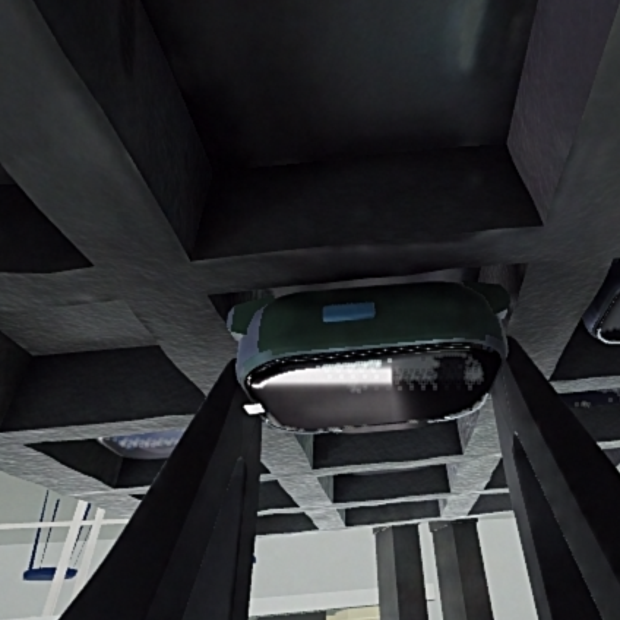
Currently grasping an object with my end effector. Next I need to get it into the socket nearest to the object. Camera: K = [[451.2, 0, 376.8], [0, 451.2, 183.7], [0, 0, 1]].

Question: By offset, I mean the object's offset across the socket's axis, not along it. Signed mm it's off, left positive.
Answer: 0.9 mm
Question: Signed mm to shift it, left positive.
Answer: -0.9 mm
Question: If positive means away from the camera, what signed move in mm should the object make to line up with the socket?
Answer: +16.0 mm
